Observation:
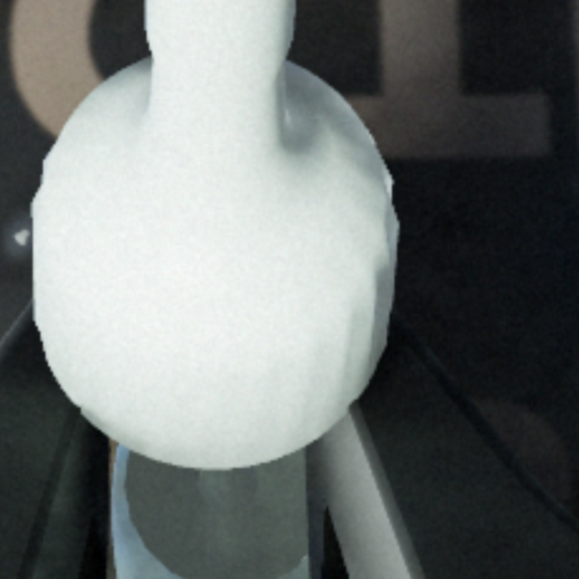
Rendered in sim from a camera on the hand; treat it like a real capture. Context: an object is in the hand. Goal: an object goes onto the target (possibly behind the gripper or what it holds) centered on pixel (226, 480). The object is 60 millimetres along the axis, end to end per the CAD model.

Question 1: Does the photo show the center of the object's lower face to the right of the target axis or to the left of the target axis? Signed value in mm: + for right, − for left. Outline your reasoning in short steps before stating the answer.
Lower end at (211, 302), target at (226, 480)
Gap along the axis ≈ 26.3 mm
Pushed straight on, it lands at (235, 363)
Its miss has a component of 10.2 px right
Scale that way ≈ 15.52 px/mm
Offset = 10.2 / 15.52 = 0.7 mm
Answer: 0.7

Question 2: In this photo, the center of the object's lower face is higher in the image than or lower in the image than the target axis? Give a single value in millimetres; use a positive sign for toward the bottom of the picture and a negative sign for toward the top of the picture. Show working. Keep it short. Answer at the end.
Lower end at (211, 302), target at (226, 480)
Gap along the axis ≈ 26.3 mm
Pushed straight on, it lands at (235, 363)
Its miss has a component of 116.7 px toward the top of the picture
Scale that way ≈ 15.74 px/mm
Offset = 116.7 / 15.74 = 7.4 mm
Answer: -7.4

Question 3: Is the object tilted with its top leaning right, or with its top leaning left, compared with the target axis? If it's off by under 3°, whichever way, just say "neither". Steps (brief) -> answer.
Lower end at (211, 302)
20 mm back along its center line: (217, 103)
If it were straight, that would be at (183, 227)
The difference has a component of 34.6 px right
At about 24.08 px/mm, that's 34.6 / 24.08 = 1.4 mm
Its top leans asin(1.4 / 20) = 4° that way, so its lower end points left
Answer: Right

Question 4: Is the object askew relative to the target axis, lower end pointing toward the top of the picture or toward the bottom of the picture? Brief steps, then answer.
Lower end at (211, 302)
20 mm back along its center line: (217, 103)
If it were straight, that would be at (183, 227)
The difference has a component of 128.0 px toward the top of the picture
At about 23.52 px/mm, that's 128.0 / 23.52 = 5.4 mm
Its top leans asin(5.4 / 20) = 16° that way, so its lower end points toward the bottom of the picture
Answer: Down
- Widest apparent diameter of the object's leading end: 355 px
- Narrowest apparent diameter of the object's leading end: 324 px
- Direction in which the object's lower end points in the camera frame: [0.03, 0.53, 0.85]
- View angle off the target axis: 4°
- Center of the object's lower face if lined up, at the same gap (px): (200, 449)
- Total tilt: 16°
